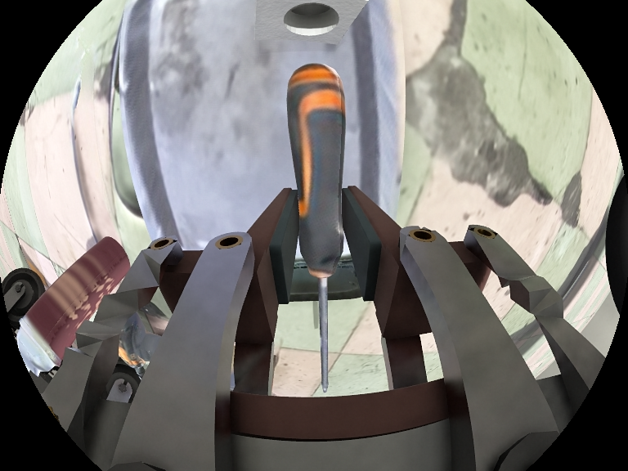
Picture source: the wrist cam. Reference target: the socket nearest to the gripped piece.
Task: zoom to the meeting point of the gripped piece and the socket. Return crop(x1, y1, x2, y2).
crop(110, 0, 450, 340)
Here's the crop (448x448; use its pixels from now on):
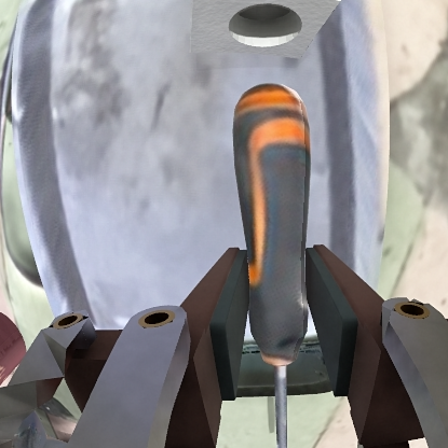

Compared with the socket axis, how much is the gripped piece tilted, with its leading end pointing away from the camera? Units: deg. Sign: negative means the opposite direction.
-6

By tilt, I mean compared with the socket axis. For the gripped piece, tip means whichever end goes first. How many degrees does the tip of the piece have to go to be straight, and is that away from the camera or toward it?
6°, away from the camera

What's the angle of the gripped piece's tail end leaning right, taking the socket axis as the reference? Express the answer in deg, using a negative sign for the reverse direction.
-1
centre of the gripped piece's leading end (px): (269, 88)
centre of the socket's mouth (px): (265, 26)
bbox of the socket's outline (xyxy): [228, 3, 302, 46]
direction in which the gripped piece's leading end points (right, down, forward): [-0.04, -0.95, -0.32]
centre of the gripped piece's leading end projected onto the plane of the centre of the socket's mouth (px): (264, 27)
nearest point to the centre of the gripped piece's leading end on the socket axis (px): (269, 87)
